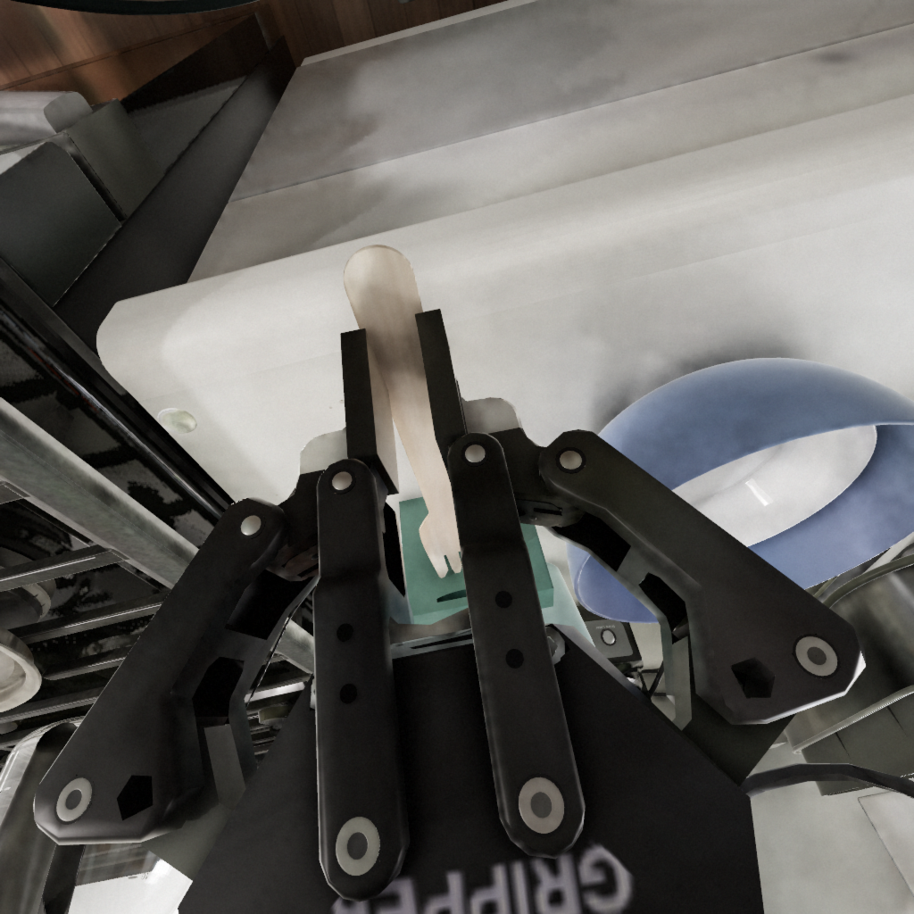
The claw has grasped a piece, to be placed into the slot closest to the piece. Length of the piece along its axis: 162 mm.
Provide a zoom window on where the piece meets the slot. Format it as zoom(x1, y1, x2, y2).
zoom(340, 420, 580, 660)
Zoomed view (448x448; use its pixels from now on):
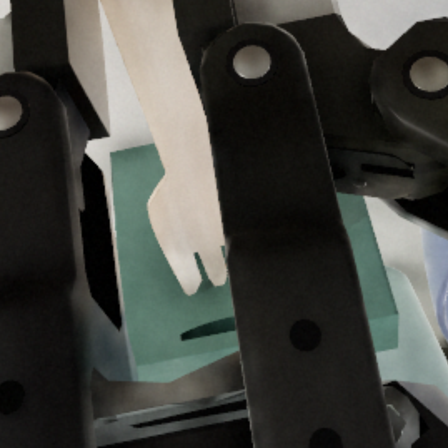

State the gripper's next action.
Move the piece 3 mm to the left and 10 mm toward the viewer. Then push it straight in.
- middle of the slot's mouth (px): (232, 323)
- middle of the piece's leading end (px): (233, 282)
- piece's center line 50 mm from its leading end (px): (202, 178)
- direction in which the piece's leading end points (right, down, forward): [0.15, 0.64, 0.75]
